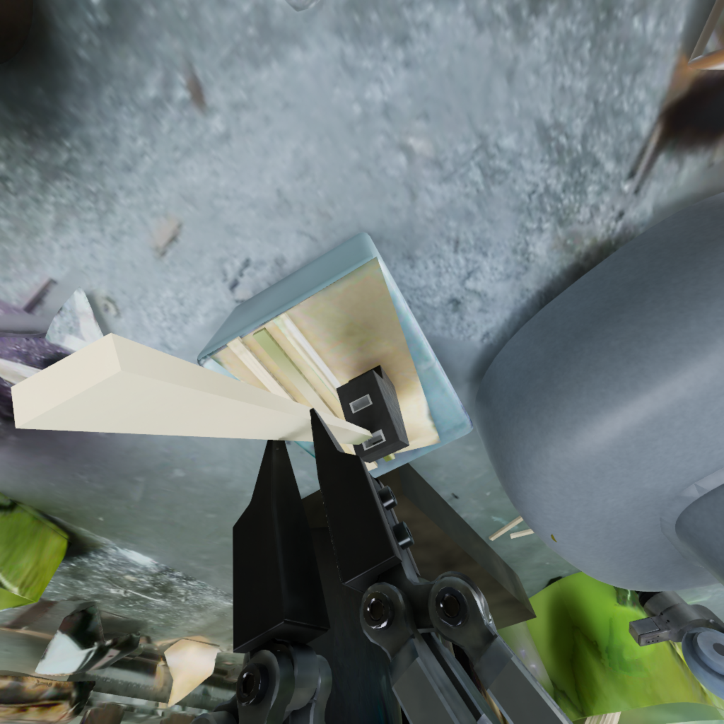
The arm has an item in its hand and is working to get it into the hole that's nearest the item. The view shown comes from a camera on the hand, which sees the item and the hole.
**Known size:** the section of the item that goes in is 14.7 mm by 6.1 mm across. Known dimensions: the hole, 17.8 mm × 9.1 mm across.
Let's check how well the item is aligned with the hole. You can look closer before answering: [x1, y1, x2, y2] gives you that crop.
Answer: [320, 380, 420, 480]
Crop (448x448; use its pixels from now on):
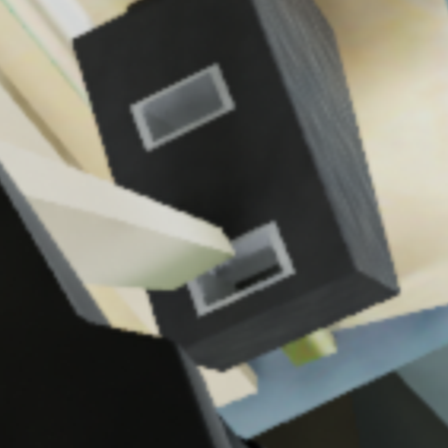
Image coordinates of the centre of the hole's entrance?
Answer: (236, 268)
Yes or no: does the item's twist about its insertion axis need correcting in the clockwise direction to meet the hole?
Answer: Yes
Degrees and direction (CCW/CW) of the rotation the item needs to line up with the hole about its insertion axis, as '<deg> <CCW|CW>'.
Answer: 7 CW
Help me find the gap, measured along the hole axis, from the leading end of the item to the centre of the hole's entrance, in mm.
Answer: 4.8 mm
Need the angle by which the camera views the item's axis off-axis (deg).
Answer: 9°
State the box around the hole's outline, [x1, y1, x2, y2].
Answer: [191, 229, 283, 307]
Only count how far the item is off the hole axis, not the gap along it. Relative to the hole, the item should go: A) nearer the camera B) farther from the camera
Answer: A
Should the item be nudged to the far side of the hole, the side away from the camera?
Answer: No
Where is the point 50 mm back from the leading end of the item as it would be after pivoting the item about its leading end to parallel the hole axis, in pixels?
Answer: (77, 207)
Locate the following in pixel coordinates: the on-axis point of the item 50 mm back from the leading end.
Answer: (149, 249)
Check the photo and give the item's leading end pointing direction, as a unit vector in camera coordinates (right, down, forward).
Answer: [0.16, 0.27, 0.95]
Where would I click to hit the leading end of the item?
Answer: (196, 259)
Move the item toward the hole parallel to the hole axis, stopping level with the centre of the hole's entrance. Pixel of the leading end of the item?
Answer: (206, 263)
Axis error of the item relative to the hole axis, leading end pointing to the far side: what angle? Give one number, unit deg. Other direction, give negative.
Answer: 17
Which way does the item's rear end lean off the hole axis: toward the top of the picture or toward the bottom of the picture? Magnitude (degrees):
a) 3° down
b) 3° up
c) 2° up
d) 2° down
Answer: d
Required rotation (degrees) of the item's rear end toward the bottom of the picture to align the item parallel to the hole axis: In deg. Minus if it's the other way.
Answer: -2
